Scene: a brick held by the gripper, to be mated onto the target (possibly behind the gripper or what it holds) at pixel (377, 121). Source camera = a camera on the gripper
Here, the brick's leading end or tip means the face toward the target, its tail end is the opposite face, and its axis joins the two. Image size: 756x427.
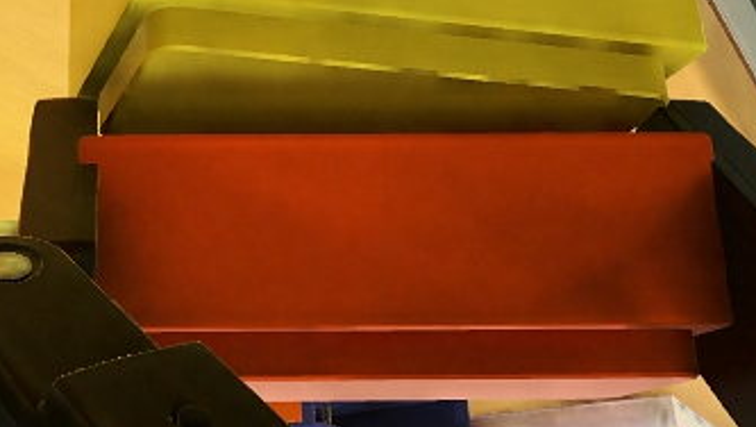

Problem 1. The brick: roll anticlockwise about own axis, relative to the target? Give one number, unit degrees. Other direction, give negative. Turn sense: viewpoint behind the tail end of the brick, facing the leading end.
+12
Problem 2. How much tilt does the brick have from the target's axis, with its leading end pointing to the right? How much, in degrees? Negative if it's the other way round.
+1
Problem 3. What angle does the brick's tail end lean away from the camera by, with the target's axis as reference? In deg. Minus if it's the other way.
+7
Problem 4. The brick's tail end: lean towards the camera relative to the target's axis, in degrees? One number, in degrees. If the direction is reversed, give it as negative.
-7
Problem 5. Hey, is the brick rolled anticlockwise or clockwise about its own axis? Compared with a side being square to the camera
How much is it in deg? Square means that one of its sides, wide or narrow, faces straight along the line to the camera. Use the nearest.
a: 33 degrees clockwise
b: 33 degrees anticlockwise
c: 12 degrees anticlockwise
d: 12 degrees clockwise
d
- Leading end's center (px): (366, 168)
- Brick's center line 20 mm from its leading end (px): (379, 353)
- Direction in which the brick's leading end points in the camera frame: [-0.01, -0.94, 0.33]
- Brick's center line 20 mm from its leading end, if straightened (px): (381, 349)
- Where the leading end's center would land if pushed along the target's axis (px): (362, 128)
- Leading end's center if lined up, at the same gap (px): (381, 162)
